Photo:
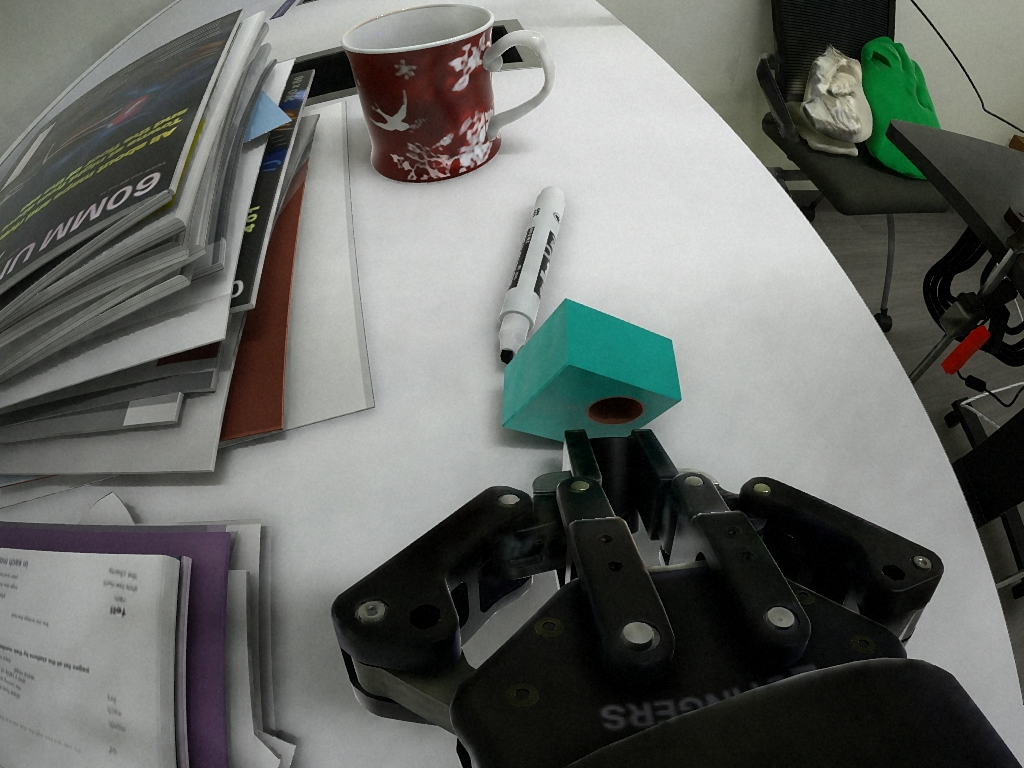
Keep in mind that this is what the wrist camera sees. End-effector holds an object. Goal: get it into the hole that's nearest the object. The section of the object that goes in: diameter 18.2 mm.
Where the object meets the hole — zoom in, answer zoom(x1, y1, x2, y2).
zoom(490, 370, 670, 550)
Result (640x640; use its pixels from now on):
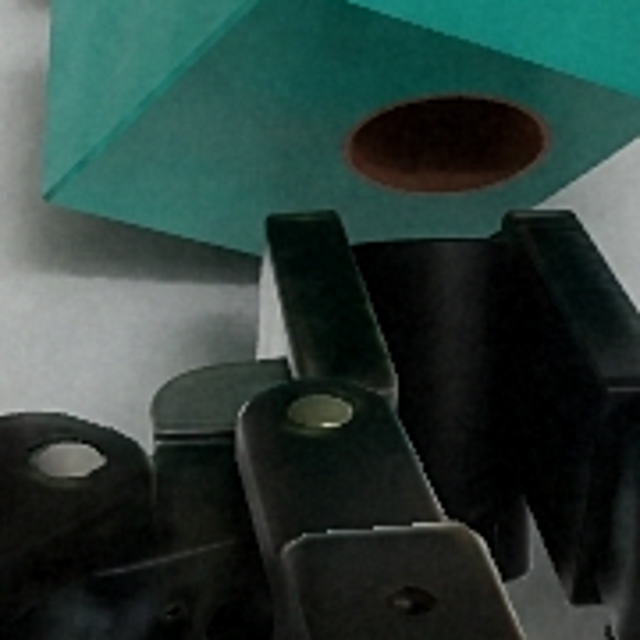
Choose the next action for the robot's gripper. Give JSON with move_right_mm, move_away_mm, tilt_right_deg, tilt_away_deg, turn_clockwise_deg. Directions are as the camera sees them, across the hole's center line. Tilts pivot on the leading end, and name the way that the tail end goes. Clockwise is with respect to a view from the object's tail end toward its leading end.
{"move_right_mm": 2.3, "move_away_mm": -4.4, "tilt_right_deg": 2, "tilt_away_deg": -23, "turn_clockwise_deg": 0}
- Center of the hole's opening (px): (446, 147)
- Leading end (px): (429, 242)
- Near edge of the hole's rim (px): (443, 97)
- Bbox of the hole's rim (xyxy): [349, 97, 543, 192]
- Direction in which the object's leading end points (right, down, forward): [-0.01, -0.99, 0.16]
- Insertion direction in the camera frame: [0.04, -0.85, 0.53]
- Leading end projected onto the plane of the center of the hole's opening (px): (424, 170)
